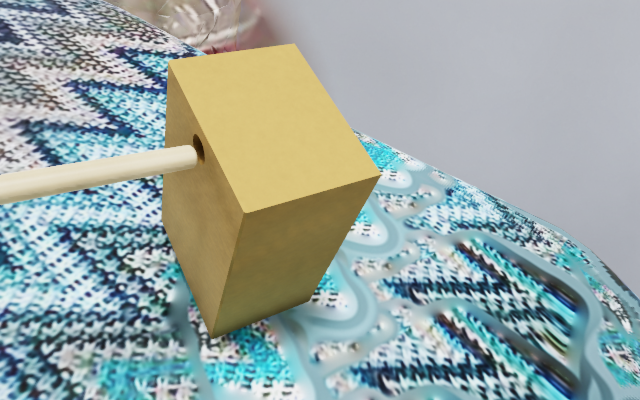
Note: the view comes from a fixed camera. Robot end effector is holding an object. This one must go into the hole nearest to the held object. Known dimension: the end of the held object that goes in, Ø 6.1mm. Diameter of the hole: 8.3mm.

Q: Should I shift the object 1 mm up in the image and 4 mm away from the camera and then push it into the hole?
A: No. Tilt the object's rear end 2° down in the image and 2° away from the camera, pivoting on its leading end. Then make that move, and slide it straight in.
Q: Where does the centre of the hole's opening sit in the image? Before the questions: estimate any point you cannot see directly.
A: (198, 149)
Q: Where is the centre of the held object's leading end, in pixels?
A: (194, 155)
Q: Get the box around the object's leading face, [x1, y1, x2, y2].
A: [190, 144, 199, 167]
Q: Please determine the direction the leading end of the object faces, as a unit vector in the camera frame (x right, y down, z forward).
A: [0.84, -0.21, 0.50]
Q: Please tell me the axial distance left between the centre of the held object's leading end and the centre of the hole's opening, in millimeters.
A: 3 mm
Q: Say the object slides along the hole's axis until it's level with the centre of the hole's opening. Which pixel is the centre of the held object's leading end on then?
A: (204, 153)
